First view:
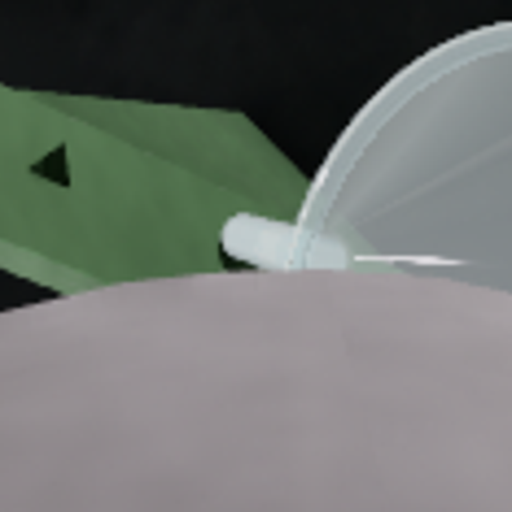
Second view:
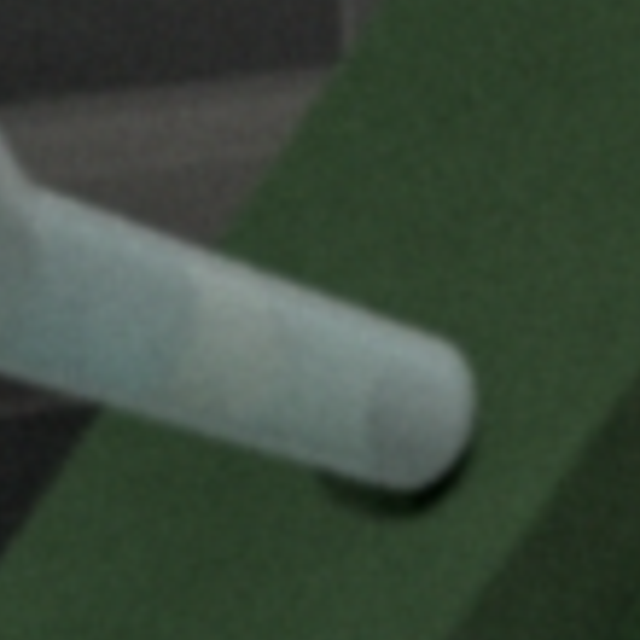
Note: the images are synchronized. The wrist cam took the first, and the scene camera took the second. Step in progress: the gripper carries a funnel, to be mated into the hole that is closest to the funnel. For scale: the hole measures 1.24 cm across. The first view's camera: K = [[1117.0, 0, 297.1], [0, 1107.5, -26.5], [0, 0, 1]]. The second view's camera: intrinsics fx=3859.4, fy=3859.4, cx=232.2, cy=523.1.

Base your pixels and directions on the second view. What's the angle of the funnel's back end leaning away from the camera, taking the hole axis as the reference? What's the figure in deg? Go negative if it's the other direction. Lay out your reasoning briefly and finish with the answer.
Leading end at (412, 413)
30 mm back along its center line: (96, 307)
If it were straight, that would be at (189, 367)
The difference has a component of 111.5 px further from the camera
At about 14.69 px/mm, that's 111.5 / 14.69 = 7.6 mm
Its back end leans asin(7.6 / 30) = 15° that way, so its leading end points nearer to the camera
=> 15
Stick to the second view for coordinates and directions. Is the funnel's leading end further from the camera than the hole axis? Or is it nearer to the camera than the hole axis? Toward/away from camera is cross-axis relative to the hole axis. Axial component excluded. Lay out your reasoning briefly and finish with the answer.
The second view: leading end at (412, 413), hole at (388, 429)
The first view: leading end at (242, 236), hole at (242, 250)
Let g be the gap along the axis, d the offset away from the second view's camera, and s the offset downward in the second view
s ≈ -1.3 mm
In the second view it looks -1.3 mm out along the axis: 0.45 g + 0.89 d + 0.01 s = -1.3
In the first view it looks 0.8 mm out along the axis: 0.49 g - 0.13 d + 0.86 s = 0.8
Solving: g = 3.1 mm, d = -3.0 mm
=> nearer
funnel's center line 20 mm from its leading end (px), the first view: (280, 247)
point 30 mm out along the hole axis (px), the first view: (309, 232)
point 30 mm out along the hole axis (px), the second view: (166, 386)
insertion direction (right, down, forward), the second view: [0.47, 0.06, 0.88]
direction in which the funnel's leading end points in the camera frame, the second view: [0.66, 0.19, 0.73]
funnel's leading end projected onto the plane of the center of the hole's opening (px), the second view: (433, 417)
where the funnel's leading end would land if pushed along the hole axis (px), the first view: (235, 237)
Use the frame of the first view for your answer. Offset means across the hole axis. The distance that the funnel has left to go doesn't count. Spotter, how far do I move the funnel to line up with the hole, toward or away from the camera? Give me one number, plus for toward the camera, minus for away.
-0.8 mm
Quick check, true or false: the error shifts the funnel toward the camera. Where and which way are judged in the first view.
True
